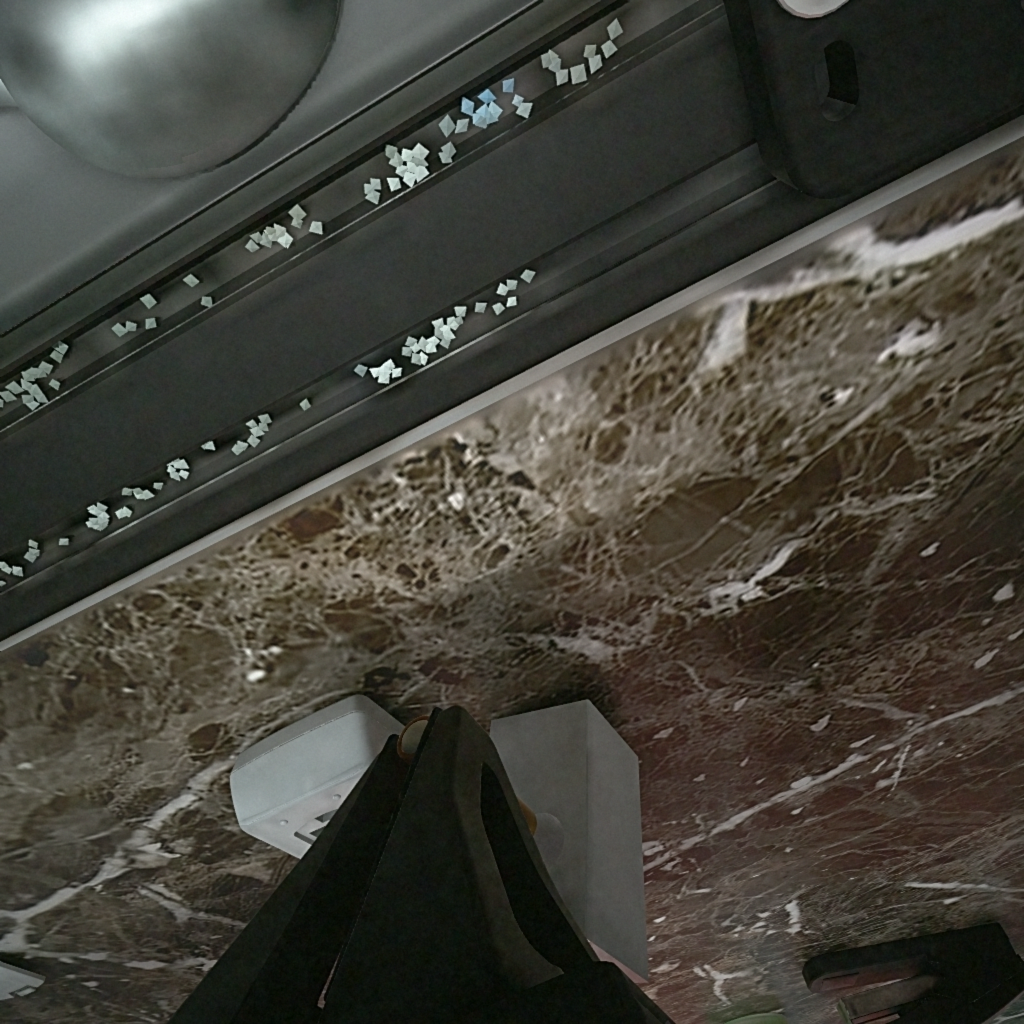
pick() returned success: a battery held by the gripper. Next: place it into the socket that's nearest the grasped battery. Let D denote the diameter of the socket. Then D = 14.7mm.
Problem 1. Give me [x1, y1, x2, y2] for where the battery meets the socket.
[460, 760, 610, 910]
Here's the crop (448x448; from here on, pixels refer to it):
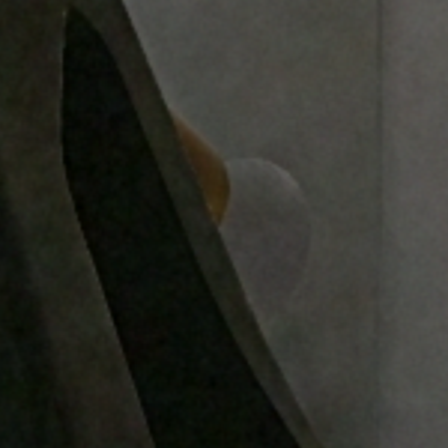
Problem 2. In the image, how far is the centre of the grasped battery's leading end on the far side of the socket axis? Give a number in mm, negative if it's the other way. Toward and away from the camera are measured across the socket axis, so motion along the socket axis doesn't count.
-4.2
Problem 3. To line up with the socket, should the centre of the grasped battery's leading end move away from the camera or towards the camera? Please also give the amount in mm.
Away, 4.2 mm
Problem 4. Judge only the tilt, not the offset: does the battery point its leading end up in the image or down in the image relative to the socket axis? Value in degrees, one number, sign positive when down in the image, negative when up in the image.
2
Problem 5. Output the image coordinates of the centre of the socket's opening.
[233, 245]
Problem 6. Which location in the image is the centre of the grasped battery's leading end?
[184, 211]
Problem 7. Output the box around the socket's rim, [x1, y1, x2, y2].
[158, 158, 311, 337]
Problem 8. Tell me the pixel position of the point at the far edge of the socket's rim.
[178, 200]
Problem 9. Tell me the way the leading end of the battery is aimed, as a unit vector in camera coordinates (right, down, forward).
[0.51, 0.69, 0.52]
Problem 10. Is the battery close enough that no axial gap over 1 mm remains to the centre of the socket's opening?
No
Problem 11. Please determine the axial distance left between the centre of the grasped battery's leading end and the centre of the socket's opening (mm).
13.7 mm
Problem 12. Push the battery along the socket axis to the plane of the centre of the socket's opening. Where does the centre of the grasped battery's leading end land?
[264, 276]
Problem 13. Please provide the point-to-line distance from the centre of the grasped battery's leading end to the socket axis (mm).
4.3 mm
